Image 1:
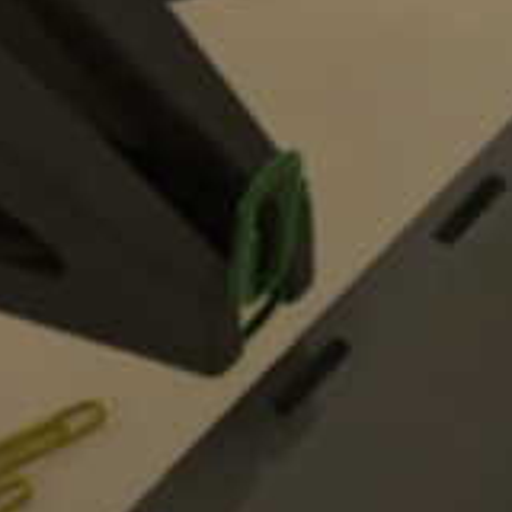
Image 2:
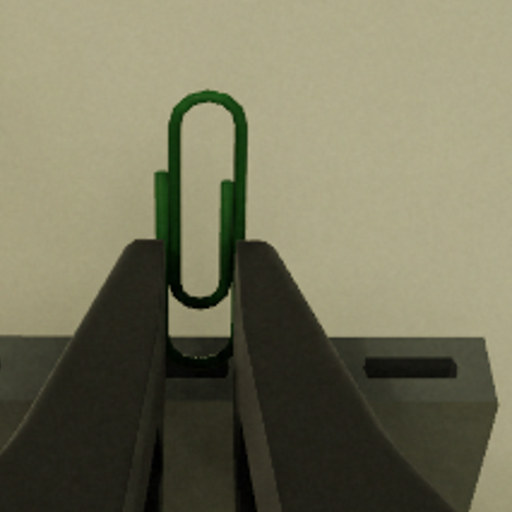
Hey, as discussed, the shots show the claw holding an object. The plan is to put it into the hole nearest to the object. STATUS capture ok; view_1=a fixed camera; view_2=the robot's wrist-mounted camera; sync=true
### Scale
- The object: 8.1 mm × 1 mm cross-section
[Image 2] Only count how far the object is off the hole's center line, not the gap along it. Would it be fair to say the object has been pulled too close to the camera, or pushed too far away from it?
pulled
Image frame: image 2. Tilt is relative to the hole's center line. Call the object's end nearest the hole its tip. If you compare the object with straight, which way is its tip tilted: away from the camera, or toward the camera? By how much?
Toward the camera, 18 degrees
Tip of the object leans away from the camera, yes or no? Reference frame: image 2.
No
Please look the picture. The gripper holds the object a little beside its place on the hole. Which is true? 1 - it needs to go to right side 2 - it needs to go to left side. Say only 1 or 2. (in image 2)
2
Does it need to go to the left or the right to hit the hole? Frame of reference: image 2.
left
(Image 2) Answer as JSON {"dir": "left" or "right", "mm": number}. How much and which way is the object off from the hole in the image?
{"dir": "right", "mm": 1.7}
